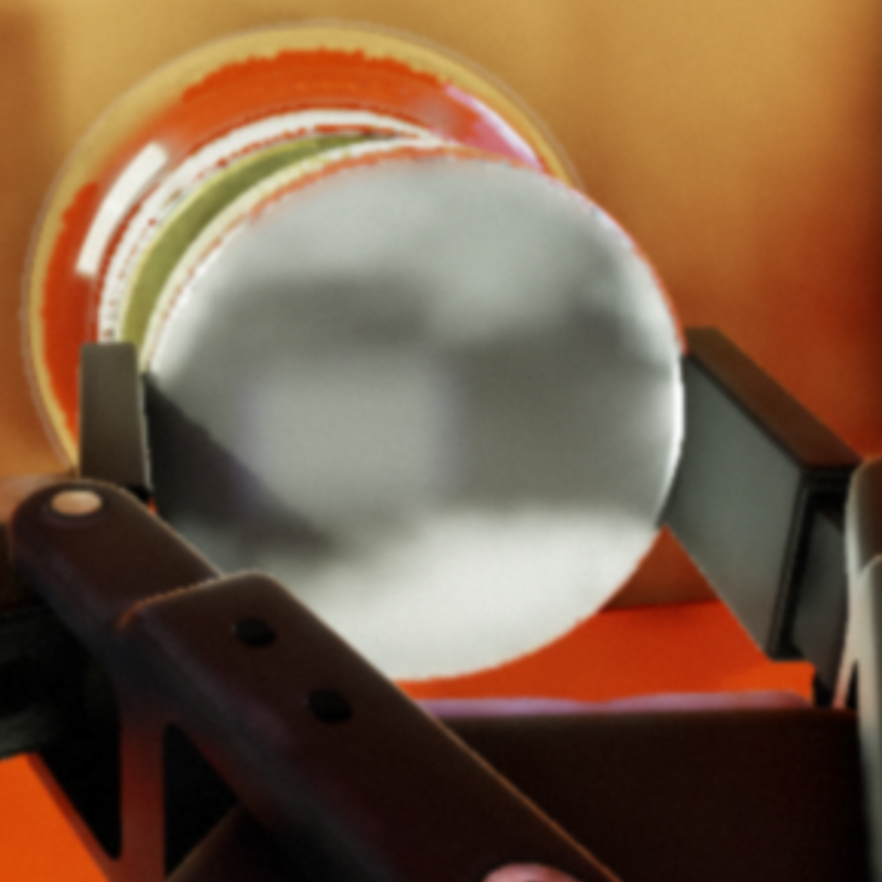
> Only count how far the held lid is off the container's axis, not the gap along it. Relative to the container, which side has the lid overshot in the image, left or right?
Right
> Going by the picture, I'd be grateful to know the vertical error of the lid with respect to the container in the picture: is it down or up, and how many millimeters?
Down, 4.1 mm
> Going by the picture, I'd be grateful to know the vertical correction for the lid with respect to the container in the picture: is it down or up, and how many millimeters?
Up, 4.1 mm
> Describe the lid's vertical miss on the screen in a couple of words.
Too far down
